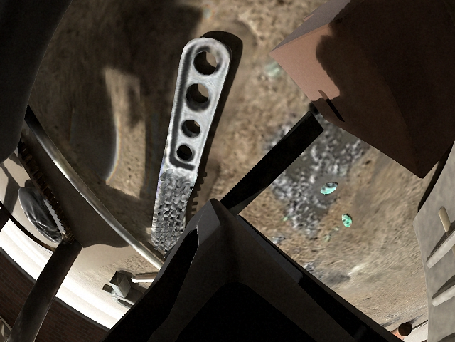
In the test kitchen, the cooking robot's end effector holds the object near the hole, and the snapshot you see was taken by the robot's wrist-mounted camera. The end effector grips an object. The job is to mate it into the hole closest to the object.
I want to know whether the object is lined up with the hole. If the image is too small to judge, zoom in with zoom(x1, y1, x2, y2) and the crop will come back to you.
zoom(180, 60, 360, 240)
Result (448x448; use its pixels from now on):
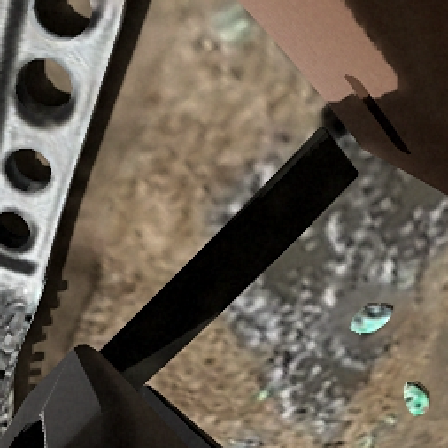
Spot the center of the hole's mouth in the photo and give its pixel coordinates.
(378, 115)
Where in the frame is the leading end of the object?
(341, 150)
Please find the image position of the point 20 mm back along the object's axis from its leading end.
(243, 251)
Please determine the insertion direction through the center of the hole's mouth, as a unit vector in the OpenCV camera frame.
[0.70, -0.65, -0.30]
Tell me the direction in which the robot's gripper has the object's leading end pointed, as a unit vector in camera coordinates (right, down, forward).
[0.66, -0.69, -0.29]
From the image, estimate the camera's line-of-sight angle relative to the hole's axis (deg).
75
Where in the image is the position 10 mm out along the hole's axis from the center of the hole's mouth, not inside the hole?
(328, 161)
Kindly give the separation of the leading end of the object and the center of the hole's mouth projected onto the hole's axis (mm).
7.6
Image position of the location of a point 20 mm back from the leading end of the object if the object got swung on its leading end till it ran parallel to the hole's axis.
(237, 245)
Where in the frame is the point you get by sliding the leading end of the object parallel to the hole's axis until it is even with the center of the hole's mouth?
(379, 115)
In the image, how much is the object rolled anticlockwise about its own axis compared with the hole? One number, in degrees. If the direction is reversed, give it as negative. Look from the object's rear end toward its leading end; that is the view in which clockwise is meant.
-16
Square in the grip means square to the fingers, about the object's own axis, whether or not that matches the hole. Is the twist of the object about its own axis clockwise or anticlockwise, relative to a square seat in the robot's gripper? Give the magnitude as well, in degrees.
15° clockwise
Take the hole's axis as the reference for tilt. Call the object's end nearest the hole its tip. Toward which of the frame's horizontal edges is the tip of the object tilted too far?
Toward the top edge
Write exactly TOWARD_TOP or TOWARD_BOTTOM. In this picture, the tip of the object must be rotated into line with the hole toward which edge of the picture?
TOWARD_BOTTOM
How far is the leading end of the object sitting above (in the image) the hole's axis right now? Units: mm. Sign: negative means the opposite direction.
-0.1
